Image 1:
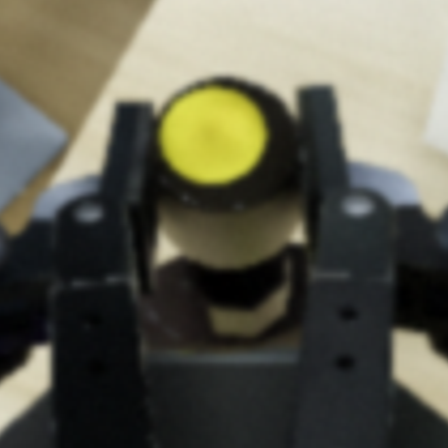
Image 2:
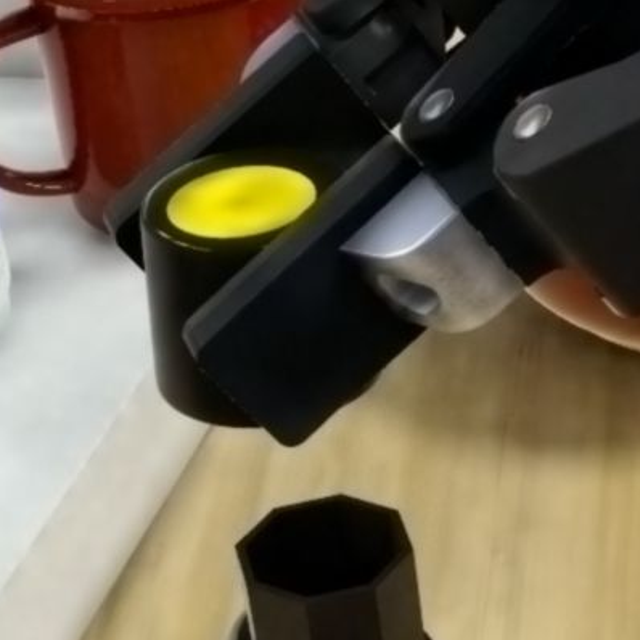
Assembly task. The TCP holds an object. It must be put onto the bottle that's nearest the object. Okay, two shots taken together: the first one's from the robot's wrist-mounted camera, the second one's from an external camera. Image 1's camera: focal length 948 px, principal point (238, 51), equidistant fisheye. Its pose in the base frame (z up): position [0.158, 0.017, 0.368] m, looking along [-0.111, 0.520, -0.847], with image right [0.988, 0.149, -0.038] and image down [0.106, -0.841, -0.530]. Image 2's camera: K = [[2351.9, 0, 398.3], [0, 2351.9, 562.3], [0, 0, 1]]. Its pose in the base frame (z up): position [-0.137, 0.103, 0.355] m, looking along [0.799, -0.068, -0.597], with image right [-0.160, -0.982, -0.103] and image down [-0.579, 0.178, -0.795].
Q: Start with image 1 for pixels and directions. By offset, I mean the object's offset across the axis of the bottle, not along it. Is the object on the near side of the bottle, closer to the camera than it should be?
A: No
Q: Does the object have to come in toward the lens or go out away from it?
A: in
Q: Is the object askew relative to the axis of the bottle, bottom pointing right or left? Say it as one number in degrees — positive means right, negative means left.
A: 0
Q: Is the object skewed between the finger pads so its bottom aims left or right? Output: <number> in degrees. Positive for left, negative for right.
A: 0
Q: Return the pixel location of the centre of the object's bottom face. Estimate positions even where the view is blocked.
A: (229, 195)
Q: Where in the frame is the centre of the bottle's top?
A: (235, 261)
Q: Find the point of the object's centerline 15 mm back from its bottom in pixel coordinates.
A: (226, 165)
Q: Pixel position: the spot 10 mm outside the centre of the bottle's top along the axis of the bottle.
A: (234, 246)
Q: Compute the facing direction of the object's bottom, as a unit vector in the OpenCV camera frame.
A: [0.03, 0.52, 0.85]
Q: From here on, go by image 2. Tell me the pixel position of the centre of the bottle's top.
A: (323, 547)
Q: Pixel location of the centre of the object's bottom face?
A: (272, 365)
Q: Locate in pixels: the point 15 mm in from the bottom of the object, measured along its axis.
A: (258, 268)
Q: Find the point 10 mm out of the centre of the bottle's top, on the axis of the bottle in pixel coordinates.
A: (315, 491)
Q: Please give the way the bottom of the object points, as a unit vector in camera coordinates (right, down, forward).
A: [0.10, 0.80, 0.59]
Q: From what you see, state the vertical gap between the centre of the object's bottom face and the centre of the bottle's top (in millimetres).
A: 32
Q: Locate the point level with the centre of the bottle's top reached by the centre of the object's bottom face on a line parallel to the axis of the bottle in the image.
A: (302, 553)
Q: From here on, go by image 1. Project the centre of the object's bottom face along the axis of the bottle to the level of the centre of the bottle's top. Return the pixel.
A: (235, 248)
